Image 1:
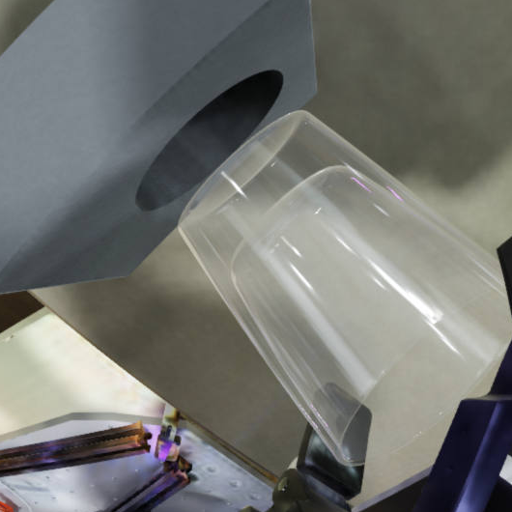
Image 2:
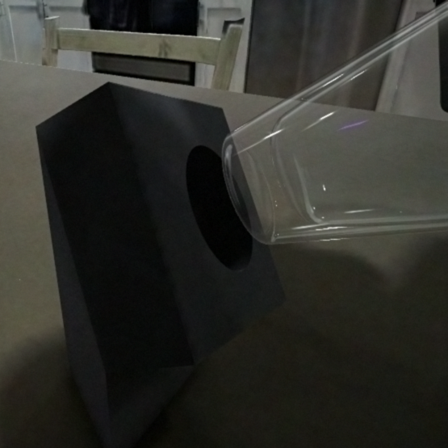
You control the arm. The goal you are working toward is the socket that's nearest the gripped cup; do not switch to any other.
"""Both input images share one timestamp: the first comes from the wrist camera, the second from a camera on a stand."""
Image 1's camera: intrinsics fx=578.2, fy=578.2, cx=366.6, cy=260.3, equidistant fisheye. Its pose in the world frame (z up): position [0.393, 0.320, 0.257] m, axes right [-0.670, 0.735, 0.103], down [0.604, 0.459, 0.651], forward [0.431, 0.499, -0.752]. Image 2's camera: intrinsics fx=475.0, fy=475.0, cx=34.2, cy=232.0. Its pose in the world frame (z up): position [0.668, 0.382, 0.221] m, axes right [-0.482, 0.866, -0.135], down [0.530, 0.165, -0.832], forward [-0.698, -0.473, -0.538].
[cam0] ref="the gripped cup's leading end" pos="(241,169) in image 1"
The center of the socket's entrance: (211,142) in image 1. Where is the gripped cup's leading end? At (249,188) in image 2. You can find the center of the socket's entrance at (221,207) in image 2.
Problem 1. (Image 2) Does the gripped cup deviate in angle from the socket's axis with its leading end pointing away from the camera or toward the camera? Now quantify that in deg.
away, 0.5°

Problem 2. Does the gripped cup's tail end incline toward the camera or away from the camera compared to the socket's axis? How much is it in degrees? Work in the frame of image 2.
toward, 0.5°

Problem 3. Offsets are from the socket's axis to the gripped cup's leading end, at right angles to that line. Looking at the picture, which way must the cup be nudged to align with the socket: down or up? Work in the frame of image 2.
Down

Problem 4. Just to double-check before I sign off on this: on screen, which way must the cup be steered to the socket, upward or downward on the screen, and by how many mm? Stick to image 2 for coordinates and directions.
Downward, 4 mm

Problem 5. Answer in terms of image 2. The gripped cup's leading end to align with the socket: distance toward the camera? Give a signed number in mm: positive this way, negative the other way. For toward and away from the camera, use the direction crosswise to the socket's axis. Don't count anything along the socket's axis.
1

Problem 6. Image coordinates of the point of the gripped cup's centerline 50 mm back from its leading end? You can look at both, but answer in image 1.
(359,296)

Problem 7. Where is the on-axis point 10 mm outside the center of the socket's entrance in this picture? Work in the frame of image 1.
(233,166)

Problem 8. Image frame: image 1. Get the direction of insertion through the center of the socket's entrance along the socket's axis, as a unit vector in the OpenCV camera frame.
[-0.69, -0.72, -0.06]

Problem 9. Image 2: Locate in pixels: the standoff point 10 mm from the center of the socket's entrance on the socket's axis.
(243,199)

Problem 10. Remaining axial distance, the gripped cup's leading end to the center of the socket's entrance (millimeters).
13 mm

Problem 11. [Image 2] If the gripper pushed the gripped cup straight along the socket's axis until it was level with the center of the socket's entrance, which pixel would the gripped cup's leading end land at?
(219,198)

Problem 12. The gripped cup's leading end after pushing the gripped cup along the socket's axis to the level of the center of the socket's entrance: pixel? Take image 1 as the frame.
(211,137)
